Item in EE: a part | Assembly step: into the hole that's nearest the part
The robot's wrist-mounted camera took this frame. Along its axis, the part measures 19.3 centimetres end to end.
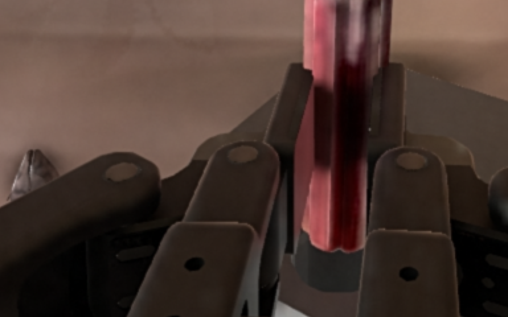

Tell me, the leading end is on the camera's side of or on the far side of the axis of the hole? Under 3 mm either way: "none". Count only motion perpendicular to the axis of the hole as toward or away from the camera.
none
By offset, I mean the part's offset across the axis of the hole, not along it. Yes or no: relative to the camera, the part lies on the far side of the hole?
Yes
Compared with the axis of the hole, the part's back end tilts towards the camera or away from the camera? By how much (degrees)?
1° away
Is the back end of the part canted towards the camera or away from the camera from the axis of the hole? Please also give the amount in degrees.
1° away
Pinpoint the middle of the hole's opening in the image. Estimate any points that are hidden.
[339, 253]
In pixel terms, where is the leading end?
[341, 230]
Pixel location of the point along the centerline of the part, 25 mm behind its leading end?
[343, 140]
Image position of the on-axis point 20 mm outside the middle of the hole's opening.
[339, 183]
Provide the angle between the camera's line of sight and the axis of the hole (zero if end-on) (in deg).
45
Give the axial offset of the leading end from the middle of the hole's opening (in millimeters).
5
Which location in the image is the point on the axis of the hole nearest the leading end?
[339, 236]
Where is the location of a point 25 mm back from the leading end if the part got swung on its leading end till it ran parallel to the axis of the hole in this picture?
[341, 142]
